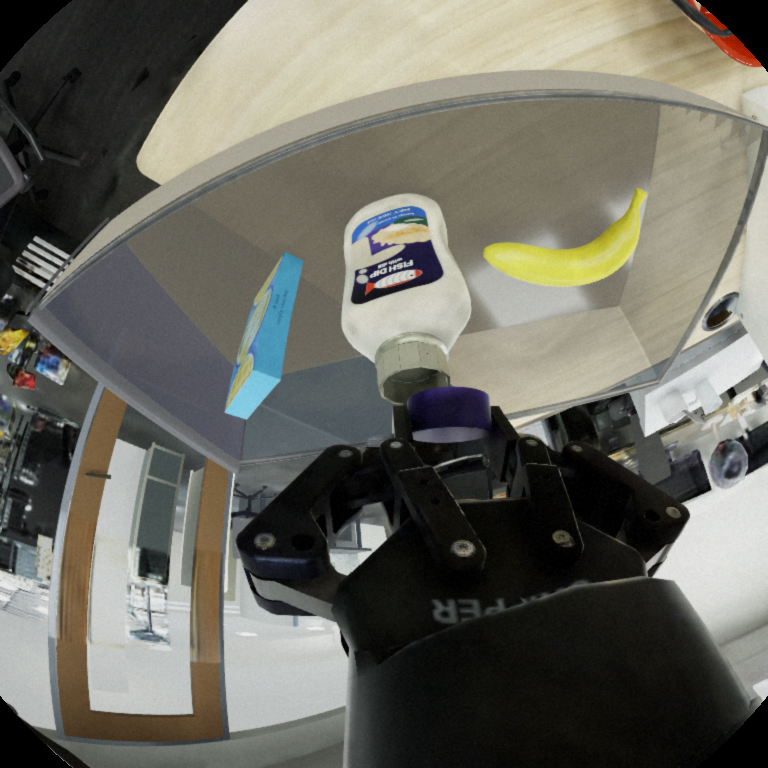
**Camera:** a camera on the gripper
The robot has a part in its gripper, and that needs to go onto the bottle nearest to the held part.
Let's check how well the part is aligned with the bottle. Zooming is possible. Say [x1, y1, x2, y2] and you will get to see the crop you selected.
[320, 290, 520, 490]
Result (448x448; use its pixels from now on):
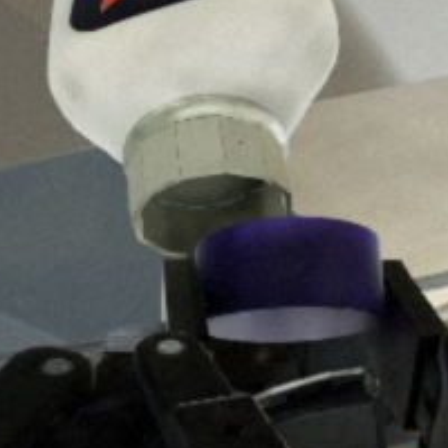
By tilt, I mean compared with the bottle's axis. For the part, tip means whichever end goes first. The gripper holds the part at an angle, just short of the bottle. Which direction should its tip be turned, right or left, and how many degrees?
Left, 6.4 degrees
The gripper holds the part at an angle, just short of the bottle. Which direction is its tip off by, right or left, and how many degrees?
Right, 6.4 degrees
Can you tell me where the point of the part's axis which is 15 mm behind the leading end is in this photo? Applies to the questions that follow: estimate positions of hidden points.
(289, 314)
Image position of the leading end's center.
(286, 246)
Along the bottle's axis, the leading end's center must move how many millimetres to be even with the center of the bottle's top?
8.7 mm
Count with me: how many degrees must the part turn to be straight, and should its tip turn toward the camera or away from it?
13.4 degrees, away from the camera.
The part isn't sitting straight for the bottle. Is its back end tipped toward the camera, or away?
Away
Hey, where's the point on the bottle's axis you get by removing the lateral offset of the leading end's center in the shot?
(217, 252)
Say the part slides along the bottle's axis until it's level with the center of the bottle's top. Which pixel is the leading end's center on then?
(280, 212)
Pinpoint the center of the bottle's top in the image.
(213, 218)
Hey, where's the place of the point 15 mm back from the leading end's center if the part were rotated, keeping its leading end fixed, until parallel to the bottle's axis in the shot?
(297, 308)
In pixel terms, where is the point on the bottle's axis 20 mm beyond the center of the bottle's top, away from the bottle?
(223, 299)
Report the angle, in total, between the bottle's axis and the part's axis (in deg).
14.8°
